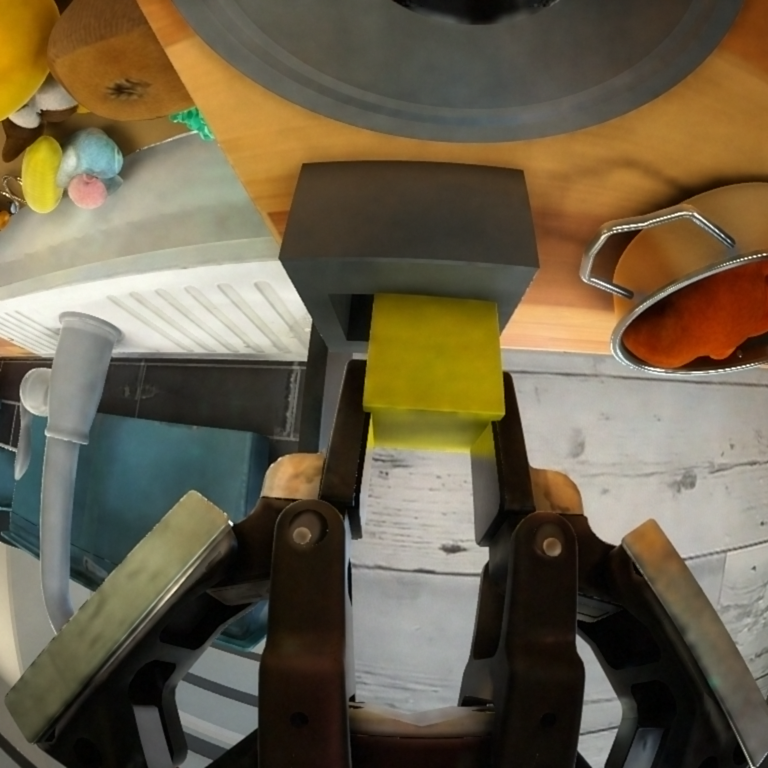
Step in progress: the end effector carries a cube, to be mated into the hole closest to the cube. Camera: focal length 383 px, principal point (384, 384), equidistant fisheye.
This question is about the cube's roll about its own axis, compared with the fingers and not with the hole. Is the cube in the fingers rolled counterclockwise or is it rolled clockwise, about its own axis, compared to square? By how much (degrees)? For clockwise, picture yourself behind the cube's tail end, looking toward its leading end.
0°
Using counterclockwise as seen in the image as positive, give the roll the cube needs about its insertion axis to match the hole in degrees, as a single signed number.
3
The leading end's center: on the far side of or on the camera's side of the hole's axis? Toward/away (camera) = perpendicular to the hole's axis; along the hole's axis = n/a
Camera's side
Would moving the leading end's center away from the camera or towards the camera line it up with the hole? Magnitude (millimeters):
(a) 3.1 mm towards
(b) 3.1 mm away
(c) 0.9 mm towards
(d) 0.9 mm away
b
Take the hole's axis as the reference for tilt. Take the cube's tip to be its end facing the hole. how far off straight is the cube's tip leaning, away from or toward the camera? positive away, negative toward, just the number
+10°
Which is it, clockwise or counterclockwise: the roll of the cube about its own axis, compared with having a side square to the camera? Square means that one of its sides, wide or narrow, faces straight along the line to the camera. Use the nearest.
Clockwise
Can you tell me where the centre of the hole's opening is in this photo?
(394, 322)
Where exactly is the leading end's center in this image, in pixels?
(430, 330)
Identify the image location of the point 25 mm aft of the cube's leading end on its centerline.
(427, 419)
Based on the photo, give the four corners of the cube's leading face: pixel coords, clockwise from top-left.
(374, 291), (496, 301), (472, 360), (376, 354)
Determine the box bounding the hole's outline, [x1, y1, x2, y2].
[327, 293, 458, 345]
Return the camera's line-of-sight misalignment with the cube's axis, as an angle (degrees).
57°
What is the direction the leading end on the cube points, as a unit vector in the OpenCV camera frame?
[0.07, -0.90, 0.42]
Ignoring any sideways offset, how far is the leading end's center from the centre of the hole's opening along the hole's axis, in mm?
3.3 mm
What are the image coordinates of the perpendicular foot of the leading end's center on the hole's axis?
(393, 333)
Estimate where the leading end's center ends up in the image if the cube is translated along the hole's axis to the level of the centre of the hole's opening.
(430, 319)
